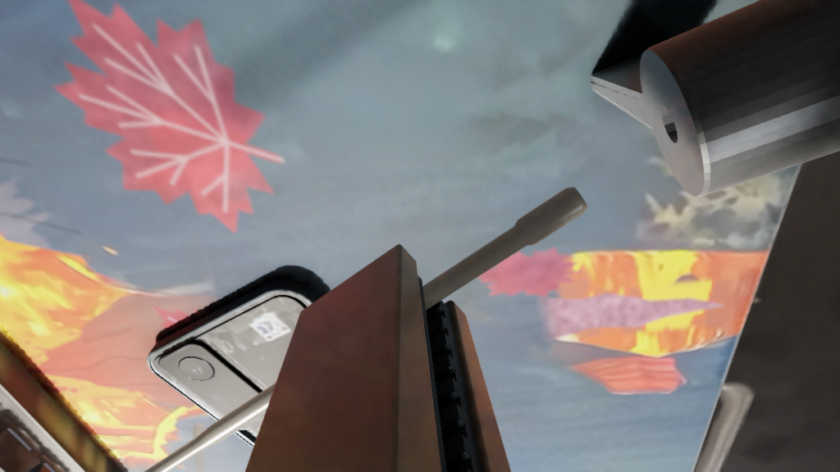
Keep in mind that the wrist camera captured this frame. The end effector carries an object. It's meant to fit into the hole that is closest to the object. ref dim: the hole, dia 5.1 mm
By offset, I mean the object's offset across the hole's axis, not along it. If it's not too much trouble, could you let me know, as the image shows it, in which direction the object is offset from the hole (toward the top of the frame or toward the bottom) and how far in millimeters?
Toward the bottom of the frame, 5.0 mm
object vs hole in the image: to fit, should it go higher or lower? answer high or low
high
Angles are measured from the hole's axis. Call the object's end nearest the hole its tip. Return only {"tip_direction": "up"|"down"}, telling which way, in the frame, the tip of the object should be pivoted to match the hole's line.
{"tip_direction": "down"}
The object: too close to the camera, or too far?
Too far
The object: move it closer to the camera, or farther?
Closer
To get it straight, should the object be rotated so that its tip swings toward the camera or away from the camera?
Toward the camera
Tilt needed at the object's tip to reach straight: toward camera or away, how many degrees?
Toward, 2°
